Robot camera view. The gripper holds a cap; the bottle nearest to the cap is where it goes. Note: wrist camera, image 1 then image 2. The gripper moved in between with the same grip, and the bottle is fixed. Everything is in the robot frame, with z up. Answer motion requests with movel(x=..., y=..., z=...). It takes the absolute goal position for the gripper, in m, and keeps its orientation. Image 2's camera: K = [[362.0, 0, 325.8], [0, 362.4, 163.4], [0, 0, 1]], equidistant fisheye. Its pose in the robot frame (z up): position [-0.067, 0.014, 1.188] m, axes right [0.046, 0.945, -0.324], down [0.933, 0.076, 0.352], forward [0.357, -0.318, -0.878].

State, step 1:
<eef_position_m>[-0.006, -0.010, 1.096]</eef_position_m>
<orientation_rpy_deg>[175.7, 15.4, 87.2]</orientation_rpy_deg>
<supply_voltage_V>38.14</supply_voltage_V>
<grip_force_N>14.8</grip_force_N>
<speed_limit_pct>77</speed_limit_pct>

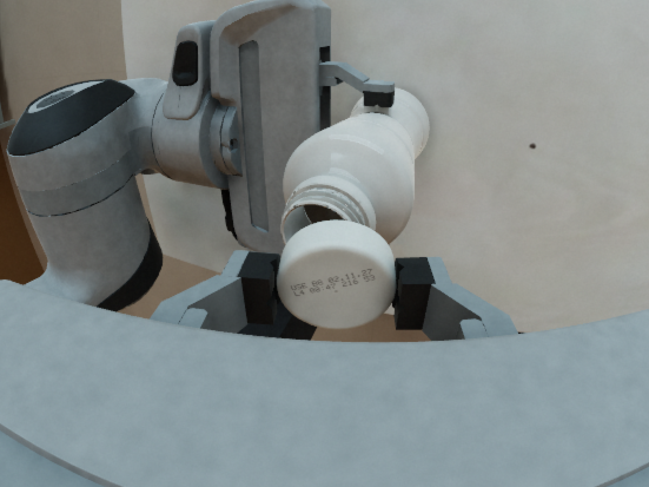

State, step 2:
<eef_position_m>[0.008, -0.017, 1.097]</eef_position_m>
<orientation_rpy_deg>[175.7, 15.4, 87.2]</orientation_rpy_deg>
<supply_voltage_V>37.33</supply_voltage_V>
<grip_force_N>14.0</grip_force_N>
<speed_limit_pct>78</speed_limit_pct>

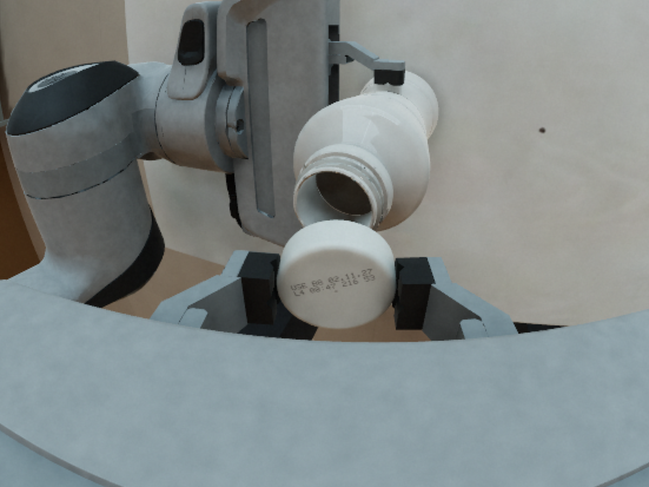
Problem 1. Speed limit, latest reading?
78%
